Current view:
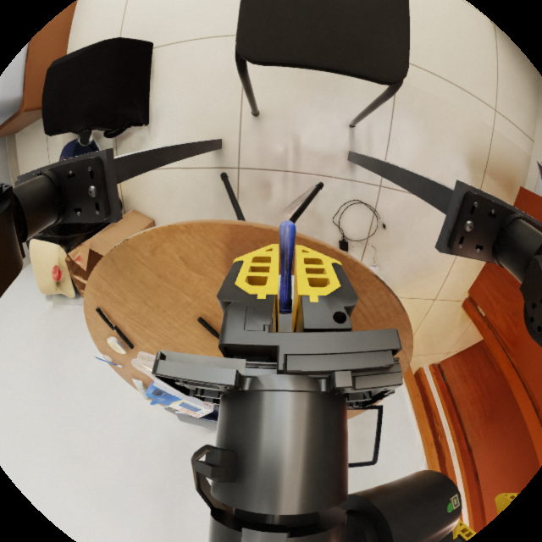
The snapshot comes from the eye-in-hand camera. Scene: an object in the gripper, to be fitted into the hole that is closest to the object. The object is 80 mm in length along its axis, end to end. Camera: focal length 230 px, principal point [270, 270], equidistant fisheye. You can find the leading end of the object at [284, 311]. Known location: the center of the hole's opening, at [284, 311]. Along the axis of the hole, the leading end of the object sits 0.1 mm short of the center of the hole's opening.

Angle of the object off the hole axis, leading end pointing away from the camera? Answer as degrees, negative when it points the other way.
2
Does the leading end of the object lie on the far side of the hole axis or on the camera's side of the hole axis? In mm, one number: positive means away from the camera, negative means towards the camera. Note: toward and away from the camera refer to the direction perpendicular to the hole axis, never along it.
0
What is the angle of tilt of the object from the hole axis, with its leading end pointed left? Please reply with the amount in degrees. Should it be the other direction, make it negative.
0
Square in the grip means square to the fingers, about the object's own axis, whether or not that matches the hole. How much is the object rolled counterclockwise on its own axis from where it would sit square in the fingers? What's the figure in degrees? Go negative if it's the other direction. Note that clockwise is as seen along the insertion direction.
-1
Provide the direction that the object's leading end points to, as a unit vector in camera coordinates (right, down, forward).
[0.01, 0.81, 0.58]
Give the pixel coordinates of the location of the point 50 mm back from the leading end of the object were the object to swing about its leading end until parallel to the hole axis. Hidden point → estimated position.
[287, 259]
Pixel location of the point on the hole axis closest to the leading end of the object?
[284, 311]
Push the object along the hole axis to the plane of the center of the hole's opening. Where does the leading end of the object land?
[284, 311]
